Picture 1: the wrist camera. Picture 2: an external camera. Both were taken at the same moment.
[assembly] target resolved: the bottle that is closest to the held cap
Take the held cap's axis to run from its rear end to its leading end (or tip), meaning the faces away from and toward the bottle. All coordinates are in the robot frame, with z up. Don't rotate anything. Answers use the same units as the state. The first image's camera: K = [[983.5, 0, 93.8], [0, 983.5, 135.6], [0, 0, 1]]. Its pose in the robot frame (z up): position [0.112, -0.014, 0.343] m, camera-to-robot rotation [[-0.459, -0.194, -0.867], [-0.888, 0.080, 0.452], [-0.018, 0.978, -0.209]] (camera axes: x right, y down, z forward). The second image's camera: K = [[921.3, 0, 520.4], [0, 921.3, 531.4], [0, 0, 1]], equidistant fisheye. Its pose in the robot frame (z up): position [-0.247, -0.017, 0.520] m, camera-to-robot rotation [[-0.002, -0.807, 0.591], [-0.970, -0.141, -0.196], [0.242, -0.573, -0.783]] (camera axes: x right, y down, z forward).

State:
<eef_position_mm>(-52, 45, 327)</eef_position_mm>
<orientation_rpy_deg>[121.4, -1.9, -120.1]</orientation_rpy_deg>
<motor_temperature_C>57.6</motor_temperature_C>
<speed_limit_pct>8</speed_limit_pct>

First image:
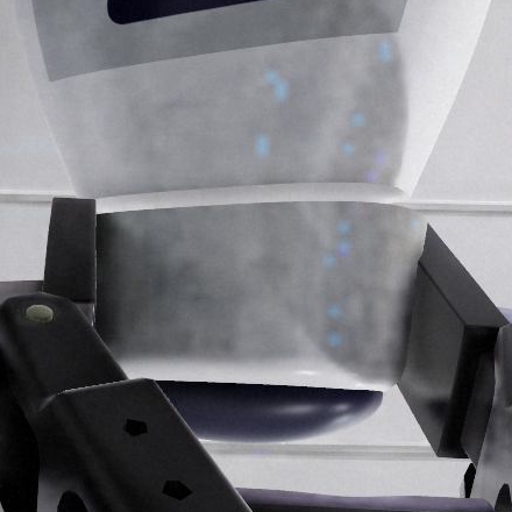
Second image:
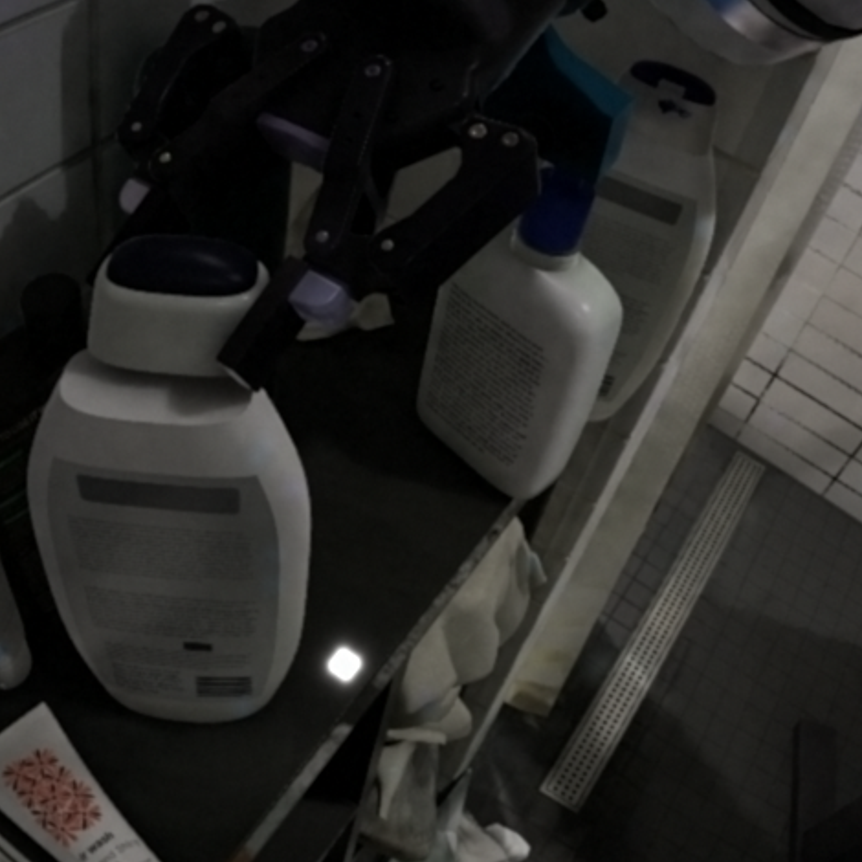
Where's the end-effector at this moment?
(-52, 45, 327)
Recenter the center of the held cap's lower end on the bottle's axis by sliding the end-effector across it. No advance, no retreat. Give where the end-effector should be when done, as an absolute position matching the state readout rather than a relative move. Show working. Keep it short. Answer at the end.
Now at (-52, 45, 327)
Move by (-14, 5, 0)
x: -52 - 14 = -66
y: 45 + 5 = 50
z: 327 + 0 = 327
Answer: (-66, 50, 327)
